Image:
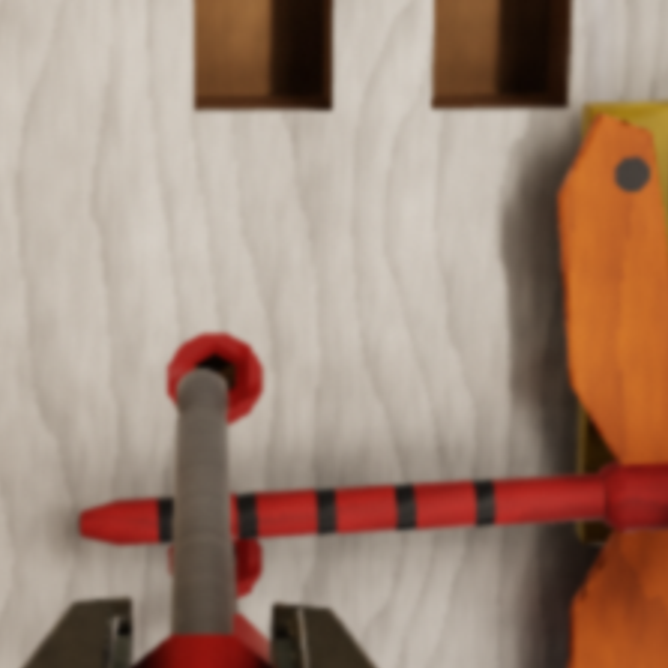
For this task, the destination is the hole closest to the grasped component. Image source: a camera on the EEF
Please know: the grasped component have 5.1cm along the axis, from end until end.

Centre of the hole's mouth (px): (215, 380)
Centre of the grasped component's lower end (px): (202, 375)
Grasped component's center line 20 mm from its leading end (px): (202, 512)
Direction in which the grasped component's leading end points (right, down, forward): [0.00, -0.48, 0.88]
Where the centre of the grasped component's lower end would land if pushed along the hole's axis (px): (196, 250)
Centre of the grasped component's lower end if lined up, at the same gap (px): (226, 541)
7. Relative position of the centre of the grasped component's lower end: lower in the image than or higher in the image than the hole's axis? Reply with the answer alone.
Higher
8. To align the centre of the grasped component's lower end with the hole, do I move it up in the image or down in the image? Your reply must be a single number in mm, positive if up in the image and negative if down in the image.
-13.8
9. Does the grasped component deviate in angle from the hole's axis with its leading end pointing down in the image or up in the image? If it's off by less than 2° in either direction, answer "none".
Up
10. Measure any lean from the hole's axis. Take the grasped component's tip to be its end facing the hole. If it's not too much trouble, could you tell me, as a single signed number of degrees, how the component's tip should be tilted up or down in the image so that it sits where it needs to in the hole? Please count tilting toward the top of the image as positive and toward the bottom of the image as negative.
-14°
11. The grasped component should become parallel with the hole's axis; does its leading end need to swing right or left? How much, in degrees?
1° left
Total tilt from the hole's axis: 14°
